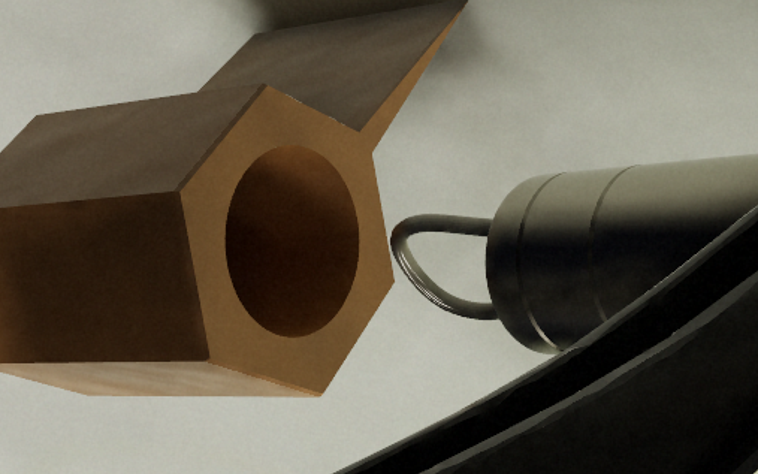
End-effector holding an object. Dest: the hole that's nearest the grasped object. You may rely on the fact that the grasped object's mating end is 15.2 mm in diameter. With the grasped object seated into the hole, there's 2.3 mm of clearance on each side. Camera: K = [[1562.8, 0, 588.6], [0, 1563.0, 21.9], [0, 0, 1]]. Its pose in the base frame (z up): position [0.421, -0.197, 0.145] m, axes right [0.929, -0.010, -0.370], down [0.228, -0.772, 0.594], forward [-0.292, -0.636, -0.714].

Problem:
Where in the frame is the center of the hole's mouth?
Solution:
[295, 240]
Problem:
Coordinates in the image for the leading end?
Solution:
[406, 270]
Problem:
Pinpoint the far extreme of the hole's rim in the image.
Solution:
[359, 237]
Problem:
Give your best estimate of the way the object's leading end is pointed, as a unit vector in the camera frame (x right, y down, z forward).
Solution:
[-0.76, 0.14, 0.63]
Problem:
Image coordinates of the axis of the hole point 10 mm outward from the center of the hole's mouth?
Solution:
[368, 235]
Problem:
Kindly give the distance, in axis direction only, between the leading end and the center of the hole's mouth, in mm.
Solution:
20.9 mm
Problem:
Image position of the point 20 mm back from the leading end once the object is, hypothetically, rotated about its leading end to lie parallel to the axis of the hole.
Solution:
[587, 261]
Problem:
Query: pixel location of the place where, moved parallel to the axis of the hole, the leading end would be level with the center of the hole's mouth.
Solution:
[243, 278]
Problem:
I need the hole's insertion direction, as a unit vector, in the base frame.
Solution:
[-0.90, -0.43, 0.00]
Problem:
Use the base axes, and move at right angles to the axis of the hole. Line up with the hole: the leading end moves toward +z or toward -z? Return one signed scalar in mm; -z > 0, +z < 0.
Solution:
8.0
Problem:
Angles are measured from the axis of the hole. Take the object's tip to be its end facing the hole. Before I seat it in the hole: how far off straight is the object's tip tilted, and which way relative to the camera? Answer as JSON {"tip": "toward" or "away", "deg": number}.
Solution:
{"tip": "away", "deg": 7}
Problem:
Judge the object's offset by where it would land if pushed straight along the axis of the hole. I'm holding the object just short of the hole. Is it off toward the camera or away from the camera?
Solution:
It's off toward the camera.
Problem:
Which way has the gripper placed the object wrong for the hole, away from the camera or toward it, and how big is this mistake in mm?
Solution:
Toward the camera, 7.5 mm.
